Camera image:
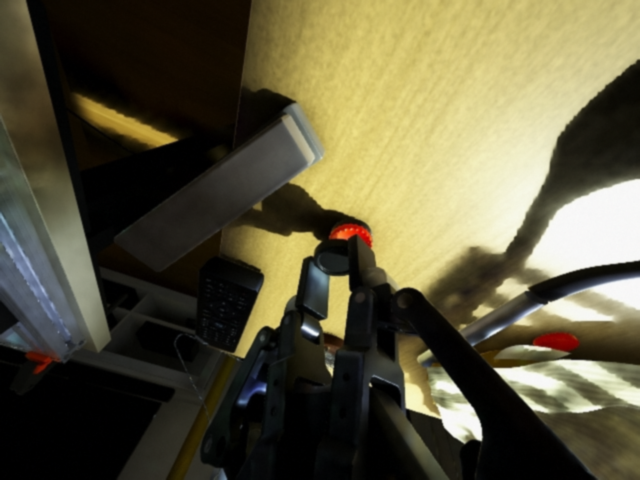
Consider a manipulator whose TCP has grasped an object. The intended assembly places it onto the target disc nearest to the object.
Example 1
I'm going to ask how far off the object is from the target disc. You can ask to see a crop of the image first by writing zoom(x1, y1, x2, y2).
zoom(270, 170, 400, 300)
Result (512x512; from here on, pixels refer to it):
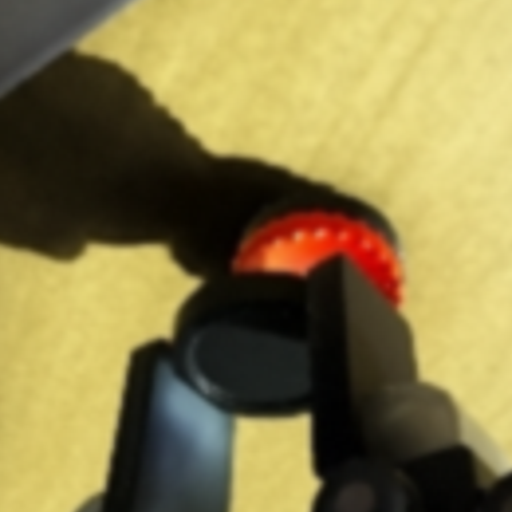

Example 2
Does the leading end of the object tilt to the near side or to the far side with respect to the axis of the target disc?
Near side

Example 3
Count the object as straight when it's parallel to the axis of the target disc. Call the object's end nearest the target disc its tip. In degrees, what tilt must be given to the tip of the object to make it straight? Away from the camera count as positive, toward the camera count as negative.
+7.8°

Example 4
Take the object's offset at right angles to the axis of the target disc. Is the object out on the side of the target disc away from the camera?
No

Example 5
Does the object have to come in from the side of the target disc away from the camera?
No

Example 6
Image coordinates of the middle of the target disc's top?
(314, 300)

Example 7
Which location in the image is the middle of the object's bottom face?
(266, 334)

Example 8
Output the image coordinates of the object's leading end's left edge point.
(173, 332)

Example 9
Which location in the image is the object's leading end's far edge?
(263, 390)

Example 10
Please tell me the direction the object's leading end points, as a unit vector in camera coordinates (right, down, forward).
[0.07, -0.71, 0.70]

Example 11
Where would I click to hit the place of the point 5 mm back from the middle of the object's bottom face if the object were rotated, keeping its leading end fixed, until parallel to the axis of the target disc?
(264, 354)

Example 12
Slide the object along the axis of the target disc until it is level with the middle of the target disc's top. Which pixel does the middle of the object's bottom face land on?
(270, 285)
